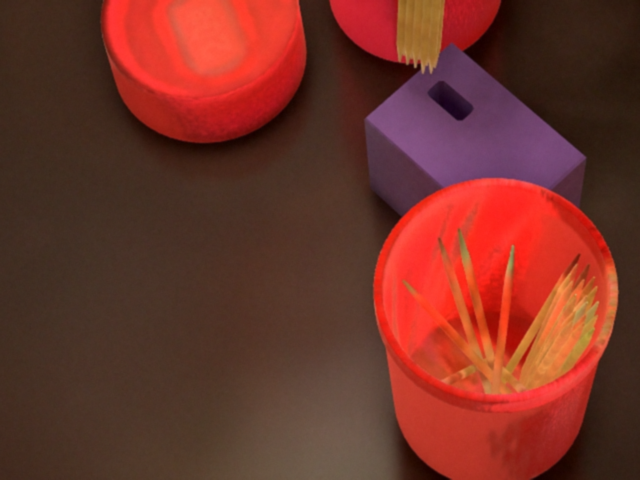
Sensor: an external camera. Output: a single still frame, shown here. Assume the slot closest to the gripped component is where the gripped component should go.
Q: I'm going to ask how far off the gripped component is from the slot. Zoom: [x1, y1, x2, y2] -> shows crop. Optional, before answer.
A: [310, 0, 490, 180]
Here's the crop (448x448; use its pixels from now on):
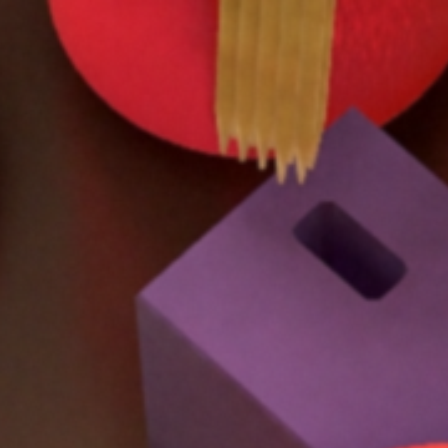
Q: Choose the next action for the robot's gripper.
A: Tilt the gripped component's upper end 3° to the left and 3° nearer to the camera, pivoting on its lower end. Roll it 17° clockwise, as seen from its upper end. Move the gripped component 7.7 mm to the right and 4.0 mm nearer to the camera. Then slide it straight in.
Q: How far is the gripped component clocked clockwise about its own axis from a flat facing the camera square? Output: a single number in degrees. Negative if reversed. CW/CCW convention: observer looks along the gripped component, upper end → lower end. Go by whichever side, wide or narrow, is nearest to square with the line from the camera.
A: 25
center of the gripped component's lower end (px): (266, 164)
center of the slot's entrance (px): (349, 250)
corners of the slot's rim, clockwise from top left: (286, 231), (327, 195), (413, 269), (372, 306)
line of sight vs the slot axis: 29°
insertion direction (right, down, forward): [0.06, 0.41, 0.91]
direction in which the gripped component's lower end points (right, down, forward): [0.01, 0.46, 0.89]
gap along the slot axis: 9.7 mm
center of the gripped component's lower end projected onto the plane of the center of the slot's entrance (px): (268, 215)
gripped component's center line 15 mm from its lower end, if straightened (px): (263, 81)
